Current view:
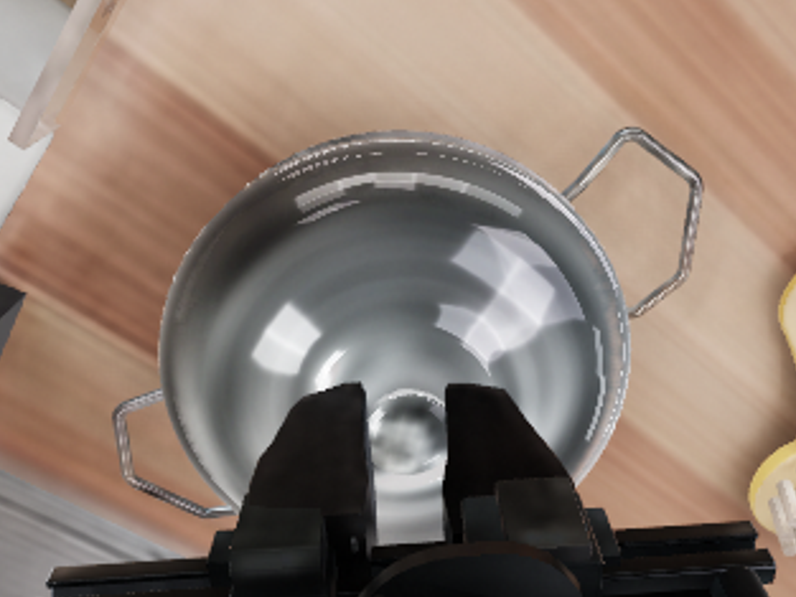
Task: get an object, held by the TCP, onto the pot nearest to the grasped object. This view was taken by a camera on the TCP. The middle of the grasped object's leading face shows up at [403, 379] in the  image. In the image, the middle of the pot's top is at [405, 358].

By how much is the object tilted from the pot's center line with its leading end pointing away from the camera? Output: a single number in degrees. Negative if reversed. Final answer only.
2

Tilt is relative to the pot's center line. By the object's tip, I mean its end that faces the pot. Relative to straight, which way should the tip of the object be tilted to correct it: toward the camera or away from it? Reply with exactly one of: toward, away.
toward

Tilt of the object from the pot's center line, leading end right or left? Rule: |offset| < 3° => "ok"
ok

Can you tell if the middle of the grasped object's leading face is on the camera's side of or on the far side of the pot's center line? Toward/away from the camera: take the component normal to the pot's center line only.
camera's side

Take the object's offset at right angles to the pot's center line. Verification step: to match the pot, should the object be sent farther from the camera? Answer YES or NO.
YES
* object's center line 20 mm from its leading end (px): [409, 429]
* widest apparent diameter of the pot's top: 441 px
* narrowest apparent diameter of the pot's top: 398 px
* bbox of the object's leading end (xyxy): [160, 136, 629, 562]
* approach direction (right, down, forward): [-0.11, -0.52, 0.85]
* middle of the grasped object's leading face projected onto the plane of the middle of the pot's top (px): [400, 343]
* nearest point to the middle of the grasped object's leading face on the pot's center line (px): [408, 396]
